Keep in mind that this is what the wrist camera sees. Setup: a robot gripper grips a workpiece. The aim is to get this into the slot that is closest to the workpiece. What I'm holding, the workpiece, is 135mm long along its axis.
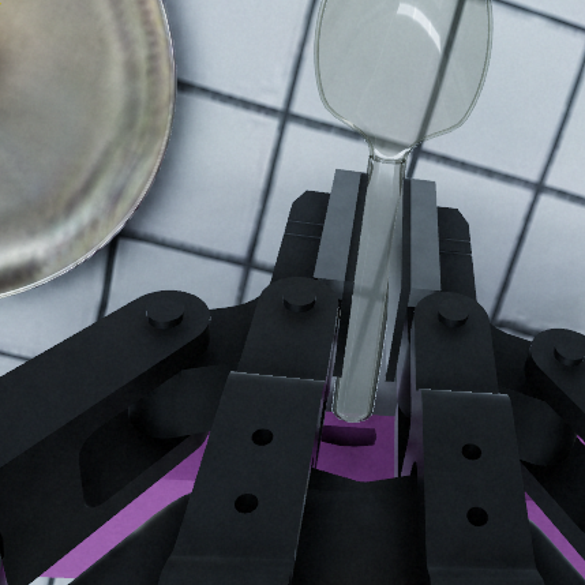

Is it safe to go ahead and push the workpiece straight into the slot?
No. Move the workpiece 2 mm to the near side. Then slide it straight in.
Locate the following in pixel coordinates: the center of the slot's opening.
(347, 436)
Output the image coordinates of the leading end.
(351, 421)
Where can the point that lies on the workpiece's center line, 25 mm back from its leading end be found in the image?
(359, 358)
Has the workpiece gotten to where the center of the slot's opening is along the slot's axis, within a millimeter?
No
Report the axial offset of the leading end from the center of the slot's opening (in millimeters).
3 mm
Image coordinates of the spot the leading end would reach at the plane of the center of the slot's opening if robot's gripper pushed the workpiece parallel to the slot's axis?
(350, 429)
